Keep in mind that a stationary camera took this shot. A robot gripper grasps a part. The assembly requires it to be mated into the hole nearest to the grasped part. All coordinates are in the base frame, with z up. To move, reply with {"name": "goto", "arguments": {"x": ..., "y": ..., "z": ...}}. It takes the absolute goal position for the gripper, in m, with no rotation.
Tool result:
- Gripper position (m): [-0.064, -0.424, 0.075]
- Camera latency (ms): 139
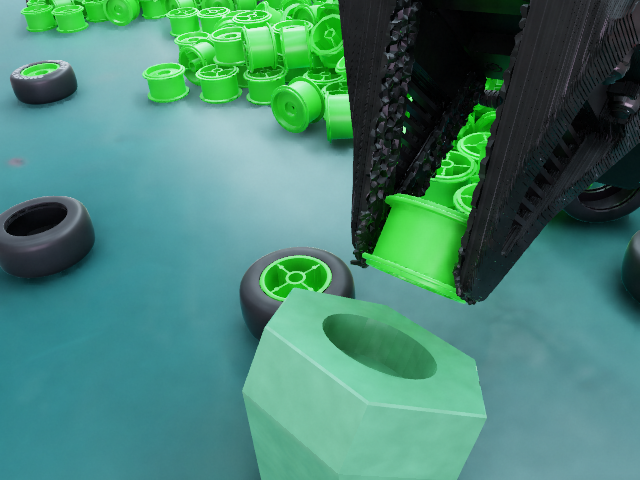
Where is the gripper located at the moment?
[-0.064, -0.424, 0.075]
